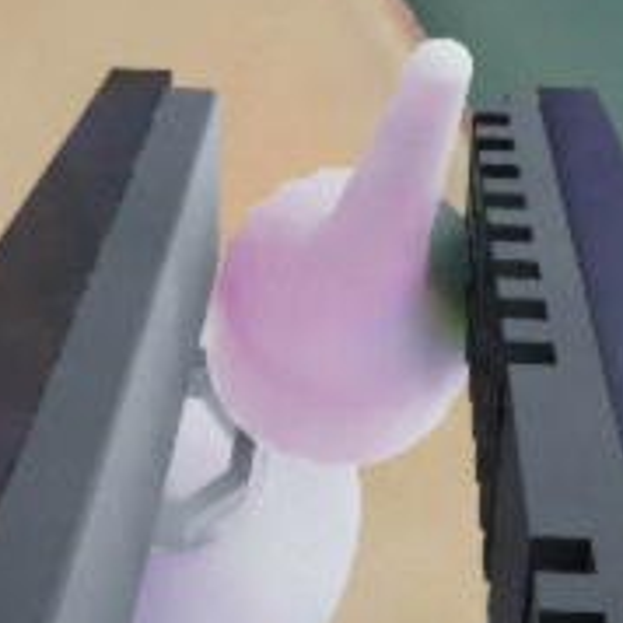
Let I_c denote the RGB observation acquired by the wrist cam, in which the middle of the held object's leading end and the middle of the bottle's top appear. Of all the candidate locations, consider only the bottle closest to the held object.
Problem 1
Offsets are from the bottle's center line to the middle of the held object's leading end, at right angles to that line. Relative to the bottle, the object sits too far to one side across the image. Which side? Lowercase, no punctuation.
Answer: right
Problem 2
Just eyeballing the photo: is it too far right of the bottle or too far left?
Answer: It's too far right.
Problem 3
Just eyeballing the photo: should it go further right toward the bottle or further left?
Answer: It should go further left.
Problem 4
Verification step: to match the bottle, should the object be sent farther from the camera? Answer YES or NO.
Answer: NO
